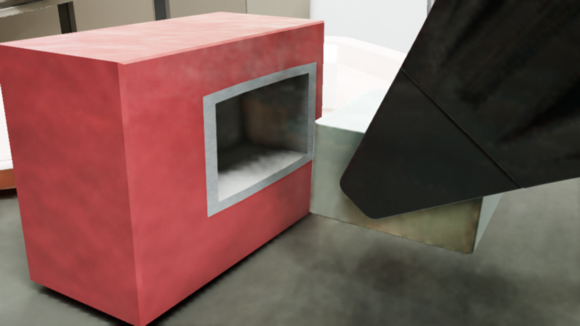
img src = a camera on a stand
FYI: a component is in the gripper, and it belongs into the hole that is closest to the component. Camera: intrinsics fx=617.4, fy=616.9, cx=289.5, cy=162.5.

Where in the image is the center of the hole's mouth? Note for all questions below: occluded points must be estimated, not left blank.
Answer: [267, 132]

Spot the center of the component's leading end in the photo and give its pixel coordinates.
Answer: [342, 144]

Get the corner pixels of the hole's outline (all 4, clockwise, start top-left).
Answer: [215, 101], [308, 71], [307, 155], [218, 203]

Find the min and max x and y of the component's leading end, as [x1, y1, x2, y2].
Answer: [306, 86, 373, 212]

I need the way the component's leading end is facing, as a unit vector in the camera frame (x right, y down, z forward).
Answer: [-0.89, -0.20, 0.41]

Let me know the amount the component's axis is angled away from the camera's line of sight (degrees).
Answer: 70

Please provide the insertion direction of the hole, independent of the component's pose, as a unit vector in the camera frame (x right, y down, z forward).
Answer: [-0.85, -0.19, 0.50]

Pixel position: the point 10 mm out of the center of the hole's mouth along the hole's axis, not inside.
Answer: [301, 139]

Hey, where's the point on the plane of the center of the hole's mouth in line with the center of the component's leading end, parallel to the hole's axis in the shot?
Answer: [284, 133]

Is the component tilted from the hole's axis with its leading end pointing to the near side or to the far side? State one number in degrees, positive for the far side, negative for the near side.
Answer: -5

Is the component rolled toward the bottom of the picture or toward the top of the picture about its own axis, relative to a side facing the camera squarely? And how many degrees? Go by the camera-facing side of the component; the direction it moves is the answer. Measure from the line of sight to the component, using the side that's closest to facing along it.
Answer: 21° down

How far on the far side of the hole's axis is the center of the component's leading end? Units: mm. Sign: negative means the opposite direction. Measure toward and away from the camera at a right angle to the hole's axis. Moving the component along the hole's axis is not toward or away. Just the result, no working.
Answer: 8.4

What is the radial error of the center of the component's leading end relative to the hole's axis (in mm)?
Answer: 8.5
